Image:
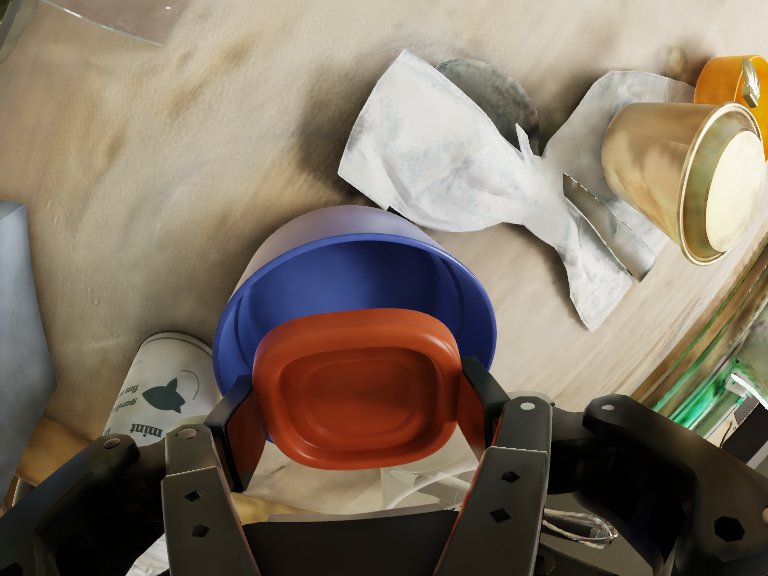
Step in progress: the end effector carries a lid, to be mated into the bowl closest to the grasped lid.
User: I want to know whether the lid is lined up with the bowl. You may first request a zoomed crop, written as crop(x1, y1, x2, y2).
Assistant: crop(90, 116, 550, 576)
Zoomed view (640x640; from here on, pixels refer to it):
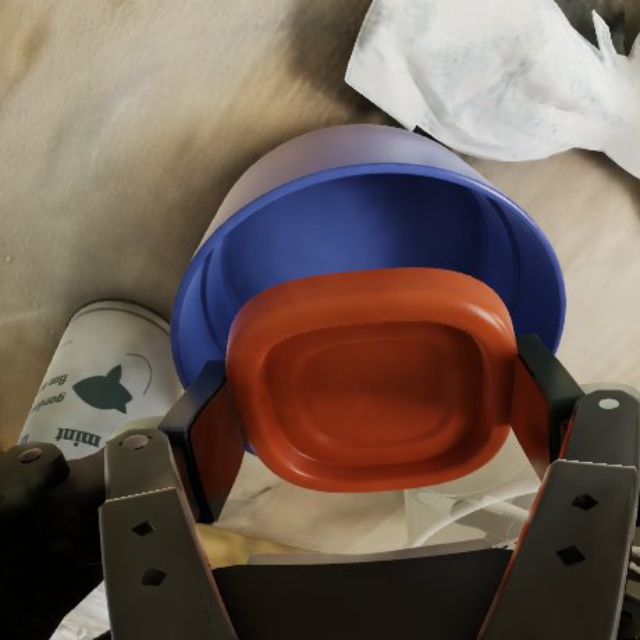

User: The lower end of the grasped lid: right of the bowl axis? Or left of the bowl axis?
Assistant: left

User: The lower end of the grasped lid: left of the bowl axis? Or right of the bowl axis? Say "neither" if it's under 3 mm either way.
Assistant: neither

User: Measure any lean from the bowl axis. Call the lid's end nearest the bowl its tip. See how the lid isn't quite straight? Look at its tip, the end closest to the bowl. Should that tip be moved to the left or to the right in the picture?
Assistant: Left

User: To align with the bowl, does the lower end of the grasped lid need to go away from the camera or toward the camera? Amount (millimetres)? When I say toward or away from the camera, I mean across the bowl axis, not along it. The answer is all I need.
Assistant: away, 0.8 mm

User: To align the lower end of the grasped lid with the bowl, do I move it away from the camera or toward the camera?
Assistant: away

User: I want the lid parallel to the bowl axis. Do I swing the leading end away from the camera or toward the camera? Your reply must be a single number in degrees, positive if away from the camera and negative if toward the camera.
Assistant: -1

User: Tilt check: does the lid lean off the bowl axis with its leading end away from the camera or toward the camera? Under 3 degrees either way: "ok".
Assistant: ok

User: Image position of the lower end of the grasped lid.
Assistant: (375, 386)

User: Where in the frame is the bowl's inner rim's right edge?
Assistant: (559, 315)

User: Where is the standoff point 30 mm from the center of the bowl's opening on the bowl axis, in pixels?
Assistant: (396, 447)

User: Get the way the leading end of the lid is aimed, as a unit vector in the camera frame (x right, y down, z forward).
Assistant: [-0.08, -0.49, 0.87]

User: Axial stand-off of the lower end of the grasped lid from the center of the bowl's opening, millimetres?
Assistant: 11.3 mm

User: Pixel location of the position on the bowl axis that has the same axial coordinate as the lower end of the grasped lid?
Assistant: (382, 387)

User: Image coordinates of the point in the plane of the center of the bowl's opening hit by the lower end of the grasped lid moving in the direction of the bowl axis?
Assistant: (369, 356)
